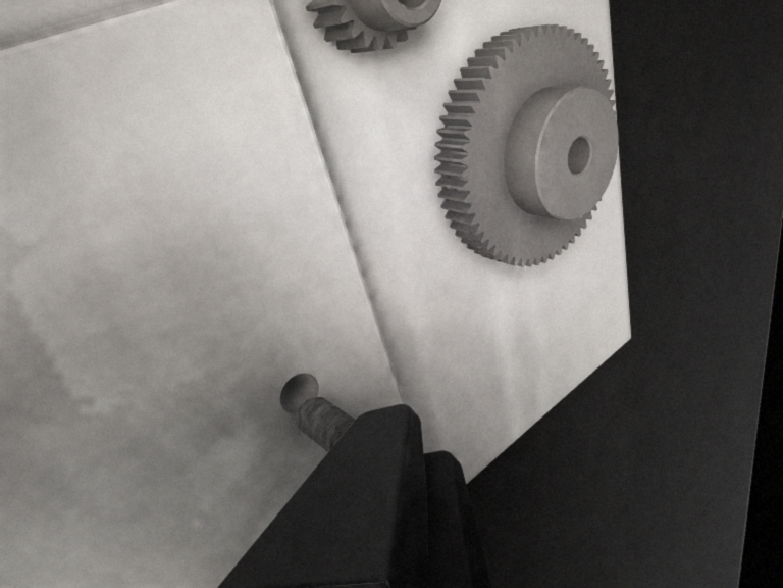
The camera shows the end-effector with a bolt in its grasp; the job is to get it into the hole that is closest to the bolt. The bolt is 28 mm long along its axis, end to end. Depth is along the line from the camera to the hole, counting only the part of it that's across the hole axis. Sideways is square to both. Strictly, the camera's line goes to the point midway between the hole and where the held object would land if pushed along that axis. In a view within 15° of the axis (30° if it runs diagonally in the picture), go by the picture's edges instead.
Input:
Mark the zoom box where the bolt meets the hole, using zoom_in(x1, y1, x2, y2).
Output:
zoom_in(240, 340, 370, 470)
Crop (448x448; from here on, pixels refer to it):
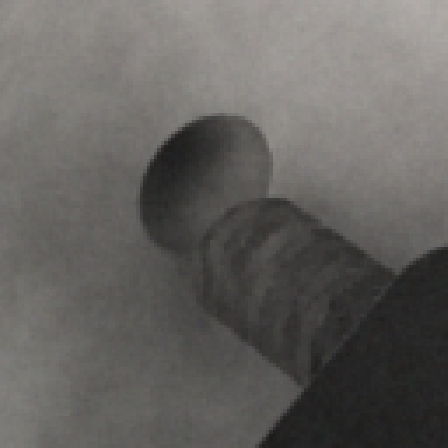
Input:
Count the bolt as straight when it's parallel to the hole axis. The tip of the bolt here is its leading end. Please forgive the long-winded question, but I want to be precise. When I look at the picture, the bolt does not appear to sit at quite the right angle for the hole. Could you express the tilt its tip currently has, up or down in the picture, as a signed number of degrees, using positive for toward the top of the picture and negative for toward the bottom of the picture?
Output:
-3°
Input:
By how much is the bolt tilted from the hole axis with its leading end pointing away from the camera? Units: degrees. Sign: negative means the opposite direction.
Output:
-1
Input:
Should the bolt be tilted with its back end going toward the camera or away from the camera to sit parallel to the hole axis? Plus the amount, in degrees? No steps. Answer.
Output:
toward, 1°
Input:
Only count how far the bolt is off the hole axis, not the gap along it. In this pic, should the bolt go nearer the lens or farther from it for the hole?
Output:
Nearer
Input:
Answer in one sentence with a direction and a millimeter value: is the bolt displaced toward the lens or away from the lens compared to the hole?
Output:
It is displaced 3 mm away from the lens.
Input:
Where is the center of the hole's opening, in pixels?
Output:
(209, 186)
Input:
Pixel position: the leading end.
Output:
(249, 256)
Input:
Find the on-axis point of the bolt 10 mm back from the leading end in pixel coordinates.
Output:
(342, 324)
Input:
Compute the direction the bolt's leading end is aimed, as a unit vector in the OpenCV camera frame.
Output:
[-0.63, -0.23, 0.74]
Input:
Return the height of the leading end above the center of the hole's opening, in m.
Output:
0.003 m
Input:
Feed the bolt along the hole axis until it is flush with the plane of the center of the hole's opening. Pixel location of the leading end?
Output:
(223, 234)
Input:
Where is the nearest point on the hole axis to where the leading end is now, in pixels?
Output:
(235, 207)
